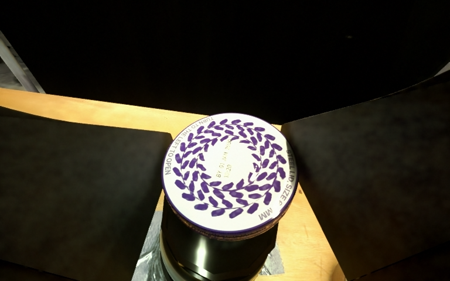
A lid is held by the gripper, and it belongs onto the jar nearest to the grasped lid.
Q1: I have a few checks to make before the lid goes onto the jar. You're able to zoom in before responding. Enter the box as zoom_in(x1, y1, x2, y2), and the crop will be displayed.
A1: zoom_in(90, 1, 370, 281)
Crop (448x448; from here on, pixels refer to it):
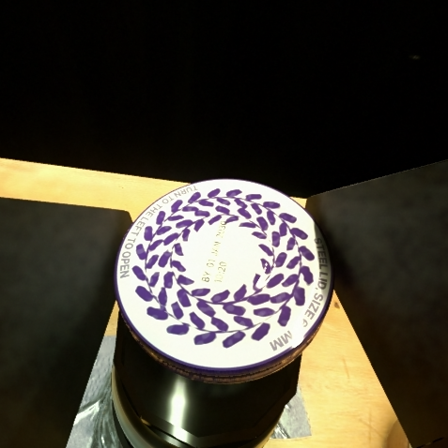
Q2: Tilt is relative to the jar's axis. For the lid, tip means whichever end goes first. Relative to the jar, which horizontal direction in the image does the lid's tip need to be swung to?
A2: Left
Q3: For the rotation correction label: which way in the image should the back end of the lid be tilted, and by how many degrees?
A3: Right, 9°
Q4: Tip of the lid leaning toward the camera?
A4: No
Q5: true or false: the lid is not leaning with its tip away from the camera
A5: false
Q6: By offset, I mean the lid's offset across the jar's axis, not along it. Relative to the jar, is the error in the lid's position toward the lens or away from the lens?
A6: Away from the lens
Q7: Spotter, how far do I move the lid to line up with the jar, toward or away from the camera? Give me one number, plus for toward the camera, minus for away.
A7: +15 mm
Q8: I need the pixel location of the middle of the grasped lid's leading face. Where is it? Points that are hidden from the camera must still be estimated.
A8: (222,266)
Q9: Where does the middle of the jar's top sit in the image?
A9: (212,326)
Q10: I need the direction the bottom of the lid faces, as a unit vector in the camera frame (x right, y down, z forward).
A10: [0.06, 0.61, 0.79]
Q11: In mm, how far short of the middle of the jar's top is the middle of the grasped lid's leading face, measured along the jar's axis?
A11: 12 mm
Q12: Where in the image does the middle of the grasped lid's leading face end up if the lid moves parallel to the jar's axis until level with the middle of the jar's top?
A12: (217,285)
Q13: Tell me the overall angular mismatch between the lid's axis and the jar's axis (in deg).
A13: 12
